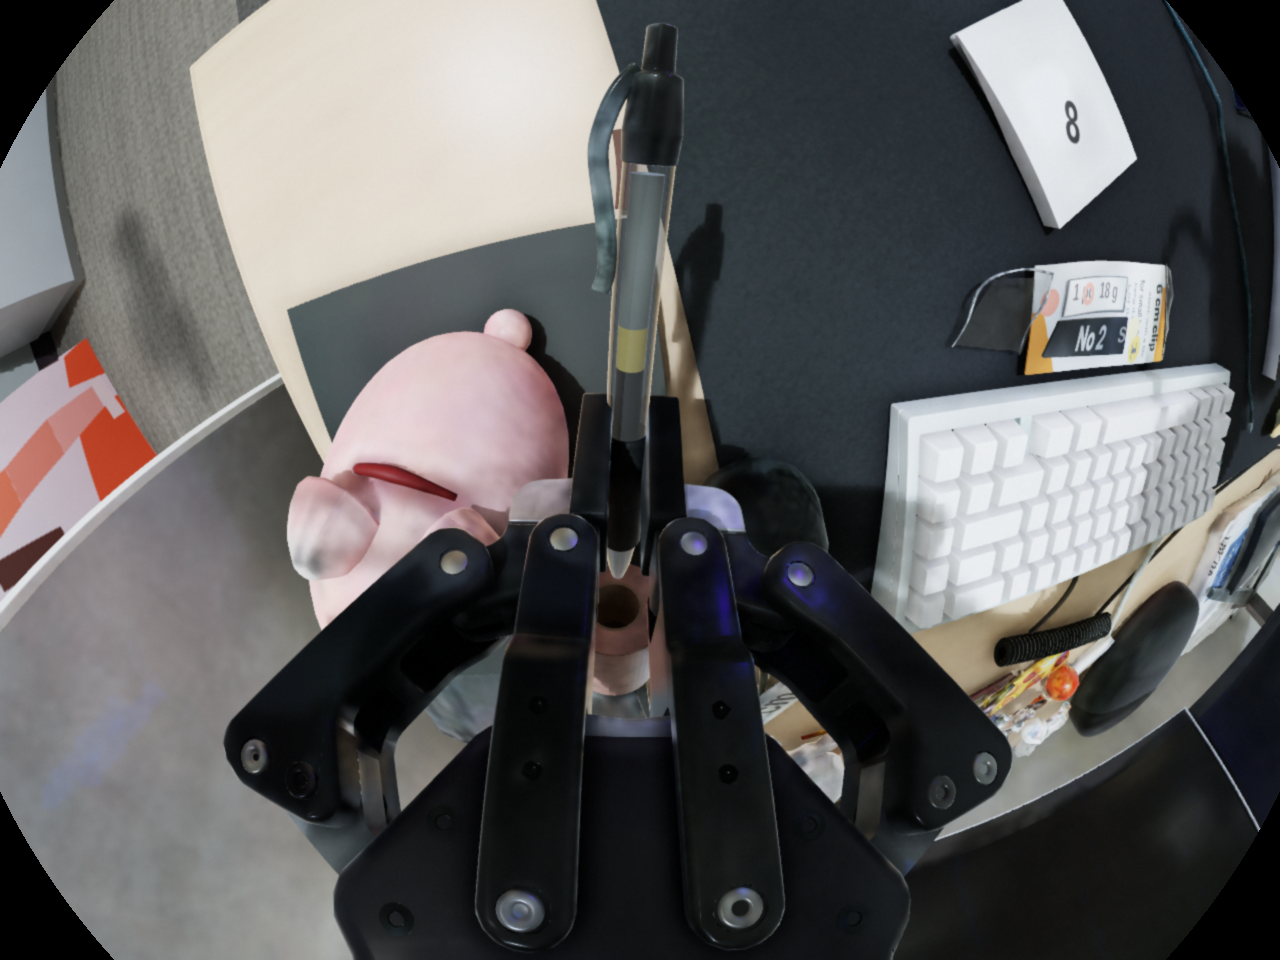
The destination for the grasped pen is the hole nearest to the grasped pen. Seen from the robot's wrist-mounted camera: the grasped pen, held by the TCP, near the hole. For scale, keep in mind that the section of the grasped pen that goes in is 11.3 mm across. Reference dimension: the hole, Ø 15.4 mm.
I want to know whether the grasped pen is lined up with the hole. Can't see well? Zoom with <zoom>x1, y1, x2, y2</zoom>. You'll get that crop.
<zoom>530, 500, 710, 680</zoom>
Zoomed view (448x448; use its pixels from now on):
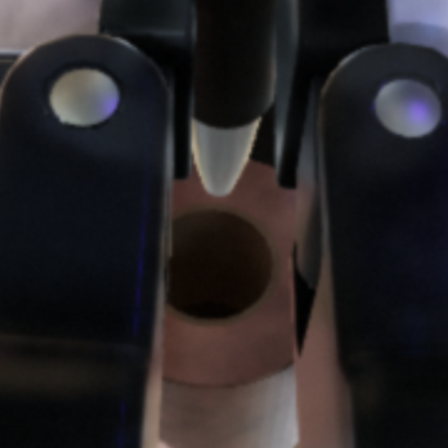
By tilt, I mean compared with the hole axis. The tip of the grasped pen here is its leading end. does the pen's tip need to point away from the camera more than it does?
yes
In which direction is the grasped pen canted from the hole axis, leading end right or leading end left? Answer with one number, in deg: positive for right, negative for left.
-1
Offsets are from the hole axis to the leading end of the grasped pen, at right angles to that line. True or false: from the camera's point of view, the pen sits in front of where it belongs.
False
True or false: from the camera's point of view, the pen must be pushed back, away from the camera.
False
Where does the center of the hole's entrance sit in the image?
(210, 263)
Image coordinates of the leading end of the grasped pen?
(218, 185)
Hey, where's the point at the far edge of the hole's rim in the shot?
(212, 209)
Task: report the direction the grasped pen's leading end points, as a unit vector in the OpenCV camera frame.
[-0.08, 0.75, 0.65]
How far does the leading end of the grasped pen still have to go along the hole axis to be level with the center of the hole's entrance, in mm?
3.2 mm
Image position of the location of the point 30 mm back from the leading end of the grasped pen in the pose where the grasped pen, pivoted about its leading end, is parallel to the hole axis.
(224, 41)
